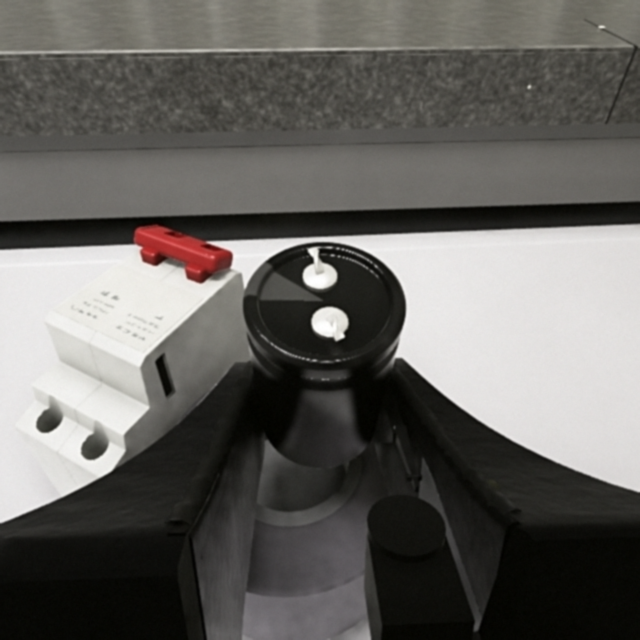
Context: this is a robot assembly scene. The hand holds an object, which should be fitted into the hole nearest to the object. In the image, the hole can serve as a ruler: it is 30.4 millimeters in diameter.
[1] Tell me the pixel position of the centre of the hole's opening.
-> (291, 456)
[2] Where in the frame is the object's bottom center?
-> (319, 413)
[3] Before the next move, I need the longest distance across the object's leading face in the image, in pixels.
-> 116 px
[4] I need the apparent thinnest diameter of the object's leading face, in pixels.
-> 106 px
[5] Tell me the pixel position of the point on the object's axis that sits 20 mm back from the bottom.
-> (321, 370)
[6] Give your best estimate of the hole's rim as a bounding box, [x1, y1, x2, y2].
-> [233, 409, 348, 511]
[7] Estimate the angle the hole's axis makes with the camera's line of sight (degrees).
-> 32°
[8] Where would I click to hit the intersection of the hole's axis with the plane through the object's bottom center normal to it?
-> (288, 413)
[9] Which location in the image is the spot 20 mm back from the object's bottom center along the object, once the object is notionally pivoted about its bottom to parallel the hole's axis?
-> (320, 355)
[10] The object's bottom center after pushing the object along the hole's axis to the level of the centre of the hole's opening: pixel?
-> (318, 455)
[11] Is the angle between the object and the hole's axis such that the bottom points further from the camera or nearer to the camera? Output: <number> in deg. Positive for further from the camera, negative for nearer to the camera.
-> 11
